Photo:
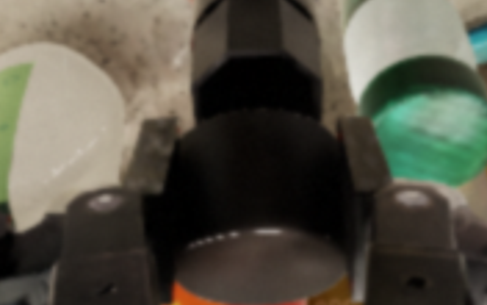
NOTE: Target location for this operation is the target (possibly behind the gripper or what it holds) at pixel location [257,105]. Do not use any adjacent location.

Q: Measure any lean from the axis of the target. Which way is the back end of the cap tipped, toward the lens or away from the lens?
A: Away from the lens

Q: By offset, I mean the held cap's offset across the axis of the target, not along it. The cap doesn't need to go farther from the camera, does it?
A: No, it doesn't.
